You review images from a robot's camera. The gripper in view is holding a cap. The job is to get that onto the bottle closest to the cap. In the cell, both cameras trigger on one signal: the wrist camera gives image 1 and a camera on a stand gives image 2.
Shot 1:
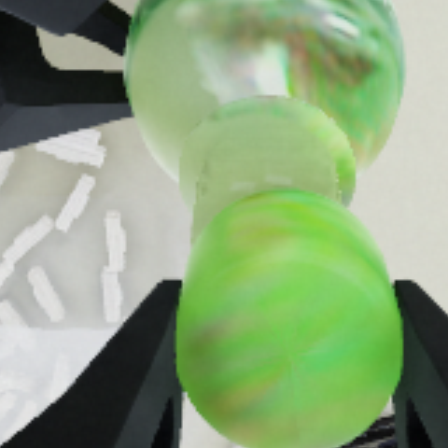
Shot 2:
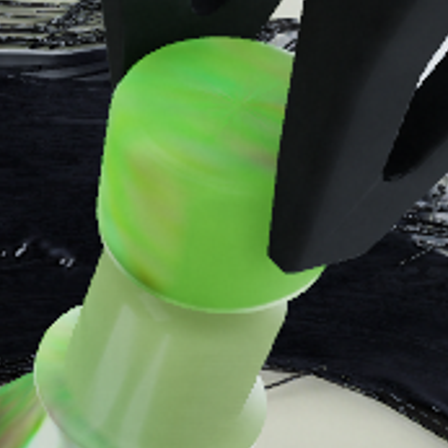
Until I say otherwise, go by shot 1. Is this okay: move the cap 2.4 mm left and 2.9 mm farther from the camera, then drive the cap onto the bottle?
Not yet. That move goes the wrong way. Tilt the cap's rear end 15° farther from the camera, pivoting on its leading end. Shift the cap 2.4 mm left and 2.9 mm closer to the camera. Then push it straight on.
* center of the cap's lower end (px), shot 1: (285, 283)
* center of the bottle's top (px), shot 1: (268, 240)
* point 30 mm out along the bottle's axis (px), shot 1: (269, 400)
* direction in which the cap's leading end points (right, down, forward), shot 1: [0.02, -0.12, 0.99]
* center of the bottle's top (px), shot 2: (196, 278)
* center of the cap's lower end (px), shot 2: (217, 223)
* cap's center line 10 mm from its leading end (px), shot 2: (227, 164)
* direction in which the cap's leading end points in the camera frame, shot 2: [-0.17, 0.79, 0.58]
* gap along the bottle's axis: 6.3 mm
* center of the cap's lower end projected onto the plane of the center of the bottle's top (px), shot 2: (201, 262)
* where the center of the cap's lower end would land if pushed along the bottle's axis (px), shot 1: (284, 255)
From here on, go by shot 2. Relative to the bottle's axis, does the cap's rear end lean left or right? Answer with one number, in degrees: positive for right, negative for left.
-9
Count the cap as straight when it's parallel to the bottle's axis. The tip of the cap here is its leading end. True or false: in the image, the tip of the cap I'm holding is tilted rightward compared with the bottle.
True
